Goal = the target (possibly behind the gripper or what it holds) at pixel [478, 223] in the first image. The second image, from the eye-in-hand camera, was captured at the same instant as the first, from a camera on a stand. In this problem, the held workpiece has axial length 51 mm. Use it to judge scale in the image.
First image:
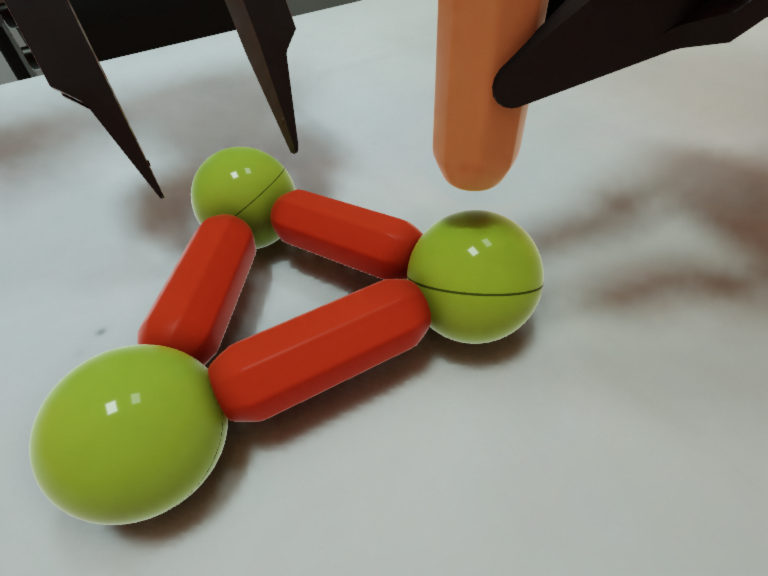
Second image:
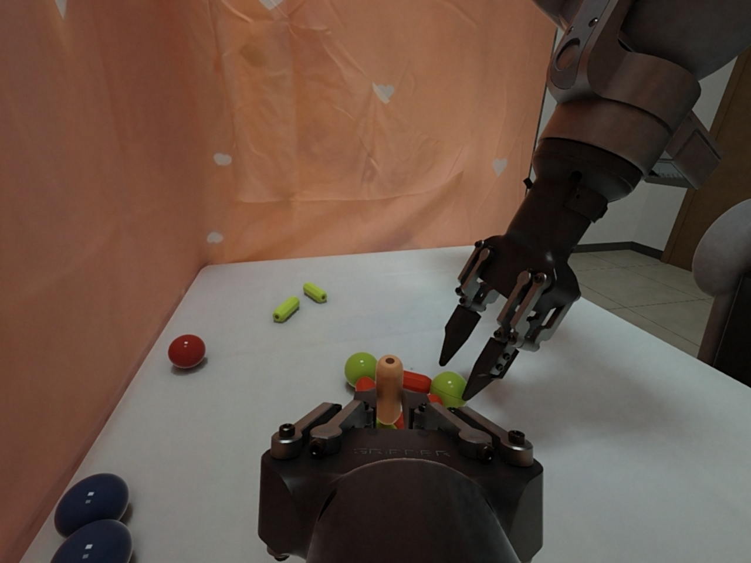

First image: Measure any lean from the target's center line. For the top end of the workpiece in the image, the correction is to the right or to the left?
left

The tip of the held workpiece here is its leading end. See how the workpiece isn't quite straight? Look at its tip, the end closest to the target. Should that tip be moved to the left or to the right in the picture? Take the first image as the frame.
Right

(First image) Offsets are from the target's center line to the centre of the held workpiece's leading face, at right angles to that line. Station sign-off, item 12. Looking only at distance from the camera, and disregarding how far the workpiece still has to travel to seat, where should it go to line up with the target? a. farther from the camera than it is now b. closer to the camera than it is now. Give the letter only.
b

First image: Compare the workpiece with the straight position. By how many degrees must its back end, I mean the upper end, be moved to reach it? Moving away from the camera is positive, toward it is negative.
-1.6°

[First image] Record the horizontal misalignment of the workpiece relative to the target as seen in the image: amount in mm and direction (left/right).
2.4 mm left

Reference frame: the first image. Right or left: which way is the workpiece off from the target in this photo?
It's off to the left.
